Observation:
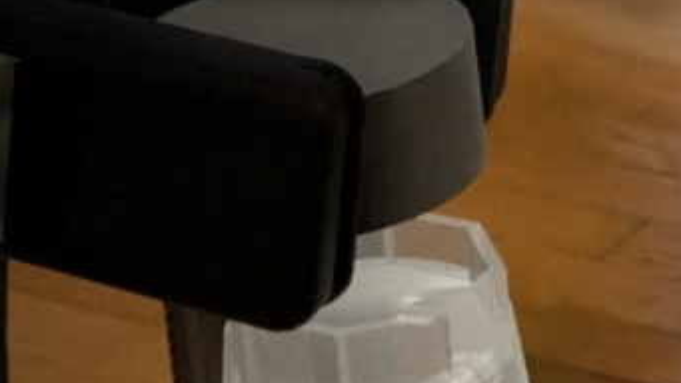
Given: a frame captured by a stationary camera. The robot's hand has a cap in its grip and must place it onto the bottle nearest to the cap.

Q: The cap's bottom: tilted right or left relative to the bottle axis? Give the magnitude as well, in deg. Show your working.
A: Bottom at [314, 169]
10 mm back along its center line: [299, 62]
If it were straight, that would be at [303, 62]
The difference has a component of 4.1 px left
At about 11.99 px/mm, that's 4.1 / 11.99 = 0.3 mm
Its tail end leans asin(0.3 / 10) = 2° that way, so its bottom points right
Final answer: Right, 2°
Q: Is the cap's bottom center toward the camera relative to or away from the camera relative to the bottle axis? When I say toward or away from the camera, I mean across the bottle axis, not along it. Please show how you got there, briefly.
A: Bottom at [314, 169], bottle at [363, 268]
Gap along the axis ≈ 8.8 mm
Pushed straight on, it lands at [324, 260]
Its miss has a component of 12.2 px away from the camera
Scale that way ≈ 5.16 px/mm
Offset = 12.2 / 5.16 = 2.4 mm
Final answer: Away
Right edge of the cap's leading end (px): [486, 146]
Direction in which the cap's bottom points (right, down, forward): [0.06, 0.91, 0.41]
